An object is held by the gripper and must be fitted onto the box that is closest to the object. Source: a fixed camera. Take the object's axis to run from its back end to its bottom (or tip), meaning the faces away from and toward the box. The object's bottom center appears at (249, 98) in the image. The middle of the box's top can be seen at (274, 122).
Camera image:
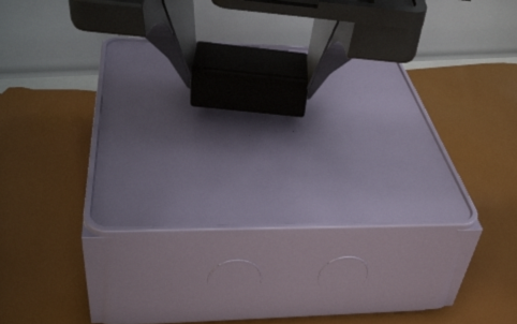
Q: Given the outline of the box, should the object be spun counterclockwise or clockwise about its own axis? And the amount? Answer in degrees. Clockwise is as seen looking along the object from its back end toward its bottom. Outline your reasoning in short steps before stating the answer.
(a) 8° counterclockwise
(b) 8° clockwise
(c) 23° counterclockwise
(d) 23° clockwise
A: Across its bottom, its midline runs from (192, 92) to (304, 104)
Matched to the box, that would run from (192, 97) to (303, 100)
So it's rolled about 8° clockwise
Final answer: a
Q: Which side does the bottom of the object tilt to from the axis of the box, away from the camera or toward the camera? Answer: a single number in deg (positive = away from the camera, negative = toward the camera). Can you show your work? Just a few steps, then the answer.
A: Bottom at (249, 98)
10 mm back along its center line: (250, 79)
If it were straight, that would be at (250, 79)
The difference has a component of 0.3 px away from the camera
At about 1.16 px/mm, that's 0.3 / 1.16 = 0.3 mm
Its back end leans asin(0.3 / 10) = 2° that way, so its bottom points toward the camera
Final answer: -2
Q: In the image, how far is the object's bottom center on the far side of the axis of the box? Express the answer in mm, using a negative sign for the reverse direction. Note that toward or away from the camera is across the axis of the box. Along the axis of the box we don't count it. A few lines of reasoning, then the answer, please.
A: Bottom at (249, 98), box at (274, 122)
Gap along the axis ≈ 3.2 mm
Pushed straight on, it lands at (248, 104)
Its miss has a component of 15.0 px away from the camera
Scale that way ≈ 1.23 px/mm
Offset = 15.0 / 1.23 = 12.2 mm
Final answer: 12.2
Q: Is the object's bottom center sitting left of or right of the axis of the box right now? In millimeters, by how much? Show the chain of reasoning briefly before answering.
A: Bottom at (249, 98), box at (274, 122)
Gap along the axis ≈ 3.2 mm
Pushed straight on, it lands at (248, 104)
Its miss has a component of 27.2 px left
Scale that way ≈ 2.23 px/mm
Offset = 27.2 / 2.23 = 12.2 mm
Final answer: 12.2 mm left
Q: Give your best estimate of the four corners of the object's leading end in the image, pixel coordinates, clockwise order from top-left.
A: (195, 78), (303, 90), (304, 119), (189, 107)
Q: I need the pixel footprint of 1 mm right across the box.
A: 2.3
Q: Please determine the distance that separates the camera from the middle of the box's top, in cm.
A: 31.4 cm
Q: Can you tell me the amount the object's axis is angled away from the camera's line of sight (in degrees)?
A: 59
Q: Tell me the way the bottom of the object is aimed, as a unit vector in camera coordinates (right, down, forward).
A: [-0.15, 0.76, 0.63]
